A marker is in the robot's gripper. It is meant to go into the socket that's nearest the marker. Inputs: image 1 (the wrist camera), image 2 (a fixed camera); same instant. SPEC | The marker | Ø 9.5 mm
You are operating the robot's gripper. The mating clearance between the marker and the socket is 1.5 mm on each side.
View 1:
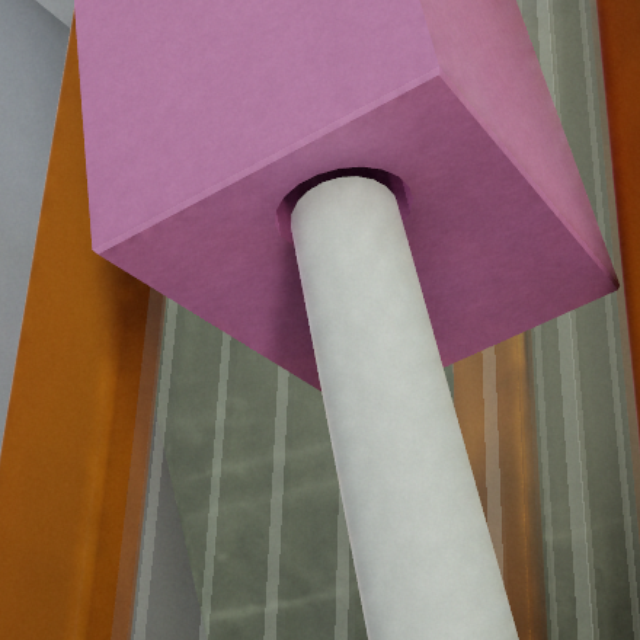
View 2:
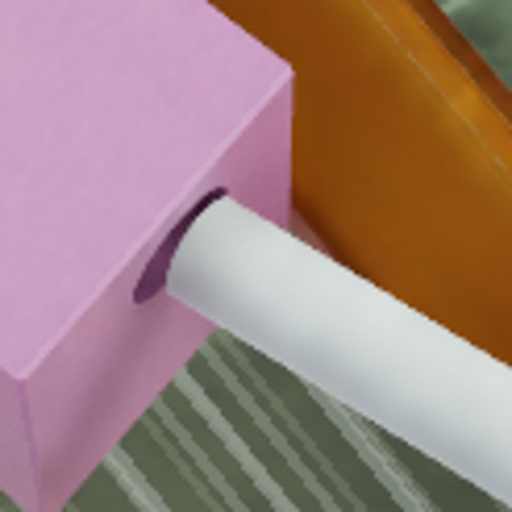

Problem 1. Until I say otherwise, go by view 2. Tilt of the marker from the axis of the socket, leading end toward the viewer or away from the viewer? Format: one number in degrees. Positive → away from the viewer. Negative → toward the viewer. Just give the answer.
7
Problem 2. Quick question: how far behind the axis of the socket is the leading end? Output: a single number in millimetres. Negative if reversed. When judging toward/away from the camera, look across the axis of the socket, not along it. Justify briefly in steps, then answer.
View 2: leading end at (200, 246), socket at (180, 244)
View 1: leading end at (344, 217), socket at (344, 211)
Let g be the gap along the axis, d the offset away from view 2's camera, and s the offset downward in view 2
s ≈ -0.9 mm
In view 2 it looks 1.4 mm out along the axis: 0.98 g + 0.22 d = 1.4
In view 1 it looks -0.1 mm across the axis (right is positive): 0.61 d - 0.79 s = -0.1
Solving: g = 1.7 mm, d = -1.3 mm
Answer: -1.3
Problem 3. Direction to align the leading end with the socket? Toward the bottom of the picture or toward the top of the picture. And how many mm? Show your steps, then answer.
Leading end at (200, 246), socket at (180, 244)
Gap along the axis ≈ 1.7 mm
Pushed straight in, it lands at (184, 234)
Its miss has a component of 11.0 px toward the top of the picture
Scale that way ≈ 11.87 px/mm
Offset = 11.0 / 11.87 = 0.9 mm
Answer: down, 0.9 mm
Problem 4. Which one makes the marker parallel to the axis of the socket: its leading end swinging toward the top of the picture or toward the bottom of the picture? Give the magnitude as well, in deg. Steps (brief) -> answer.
Leading end at (200, 246)
20 mm back along its center line: (395, 366)
If it were straight, that would be at (385, 391)
The difference has a component of 25.3 px toward the top of the picture
At about 12.1 px/mm, that's 25.3 / 12.1 = 2.1 mm
Its rear end leans asin(2.1 / 20) = 6° that way, so its leading end points toward the bottom of the picture
Answer: up, 6 degrees
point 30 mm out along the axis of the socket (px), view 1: (413, 523)
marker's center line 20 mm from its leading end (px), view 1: (386, 397)
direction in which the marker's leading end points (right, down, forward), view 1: [-0.21, -0.71, 0.67]
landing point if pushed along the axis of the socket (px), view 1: (341, 201)
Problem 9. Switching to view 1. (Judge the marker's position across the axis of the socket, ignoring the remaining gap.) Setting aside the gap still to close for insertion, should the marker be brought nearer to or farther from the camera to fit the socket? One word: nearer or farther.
farther
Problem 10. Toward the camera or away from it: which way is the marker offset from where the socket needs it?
Toward
